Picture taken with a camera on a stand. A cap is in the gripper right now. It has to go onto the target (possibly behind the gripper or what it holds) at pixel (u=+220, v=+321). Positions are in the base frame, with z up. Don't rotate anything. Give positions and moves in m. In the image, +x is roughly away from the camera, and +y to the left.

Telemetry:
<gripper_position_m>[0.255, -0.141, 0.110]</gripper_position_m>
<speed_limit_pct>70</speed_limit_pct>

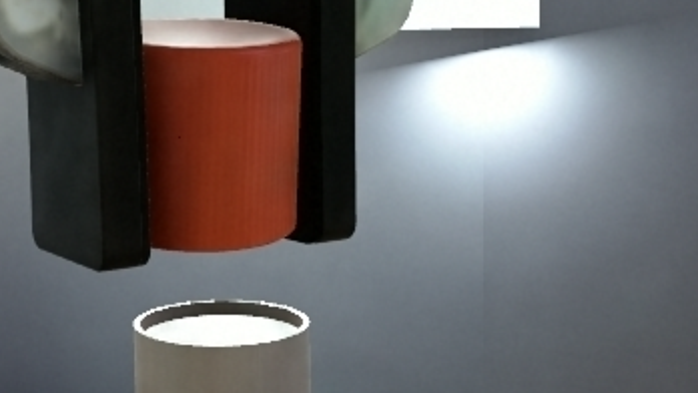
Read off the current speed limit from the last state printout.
70%
